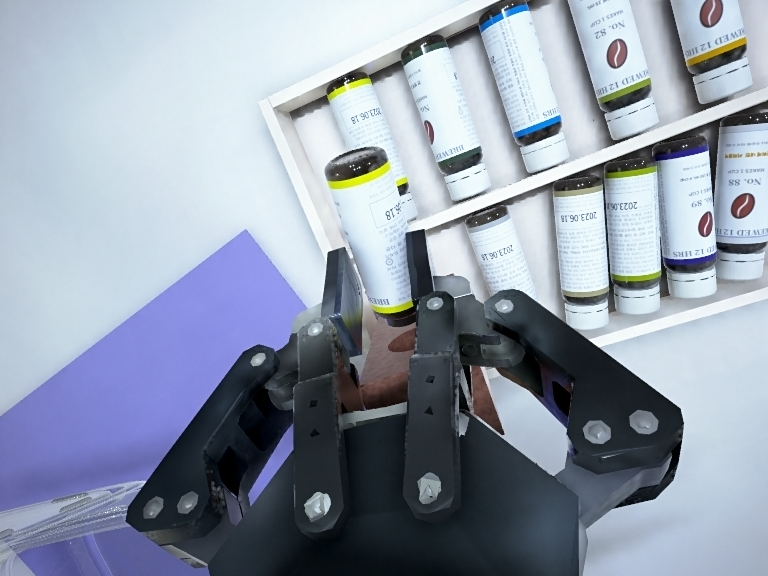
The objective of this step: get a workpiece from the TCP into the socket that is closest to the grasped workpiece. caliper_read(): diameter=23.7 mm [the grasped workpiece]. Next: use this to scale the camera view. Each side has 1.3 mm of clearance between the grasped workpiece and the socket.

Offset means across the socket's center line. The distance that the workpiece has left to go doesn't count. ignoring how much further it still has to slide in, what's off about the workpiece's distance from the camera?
it's too far
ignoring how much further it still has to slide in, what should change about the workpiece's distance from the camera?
make it closer
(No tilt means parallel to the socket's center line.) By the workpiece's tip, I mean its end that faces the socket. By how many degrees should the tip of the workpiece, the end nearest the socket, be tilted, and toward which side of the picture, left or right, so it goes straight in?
3° to the right
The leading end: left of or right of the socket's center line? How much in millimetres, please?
2.2 mm left
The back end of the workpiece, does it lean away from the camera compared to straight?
No
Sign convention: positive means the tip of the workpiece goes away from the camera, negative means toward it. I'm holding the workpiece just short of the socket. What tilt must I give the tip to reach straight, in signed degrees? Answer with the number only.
-16
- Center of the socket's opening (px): (418, 336)
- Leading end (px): (404, 315)
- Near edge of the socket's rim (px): (422, 346)
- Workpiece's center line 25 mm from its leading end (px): (387, 263)
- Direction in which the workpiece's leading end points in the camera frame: [0.28, 0.84, 0.46]
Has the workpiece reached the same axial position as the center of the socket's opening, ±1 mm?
No
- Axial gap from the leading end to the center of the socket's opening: 8.7 mm
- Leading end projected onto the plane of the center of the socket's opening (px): (411, 334)
